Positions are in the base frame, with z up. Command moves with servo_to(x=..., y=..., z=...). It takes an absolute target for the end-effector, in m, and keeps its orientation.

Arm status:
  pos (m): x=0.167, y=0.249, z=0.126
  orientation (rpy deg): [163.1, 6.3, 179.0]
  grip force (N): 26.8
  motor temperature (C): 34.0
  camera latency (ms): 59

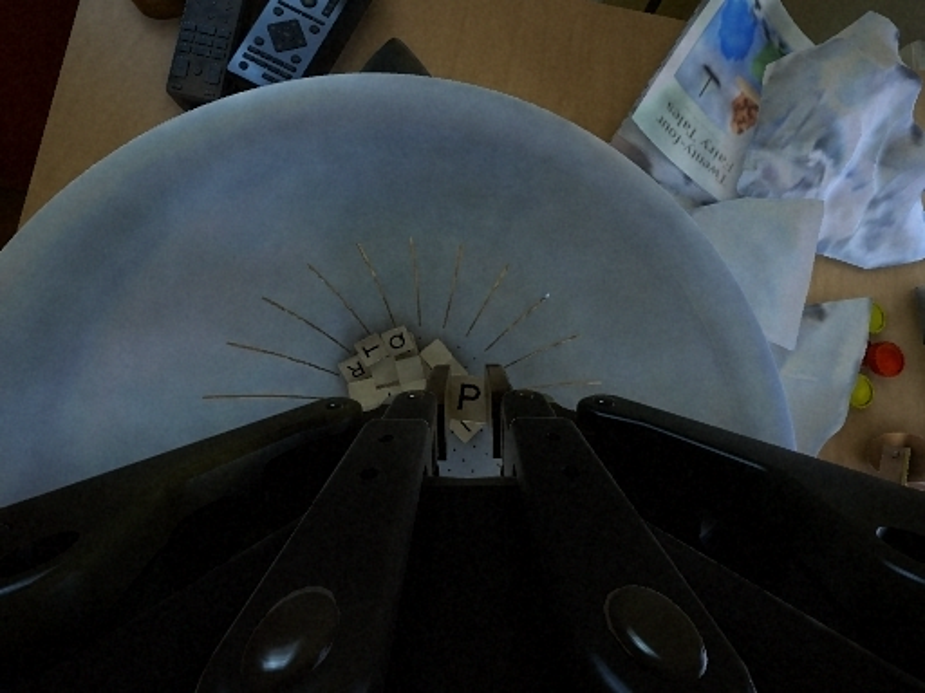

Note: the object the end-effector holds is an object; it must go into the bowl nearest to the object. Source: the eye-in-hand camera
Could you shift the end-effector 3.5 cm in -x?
servo_to(x=0.132, y=0.249, z=0.126)
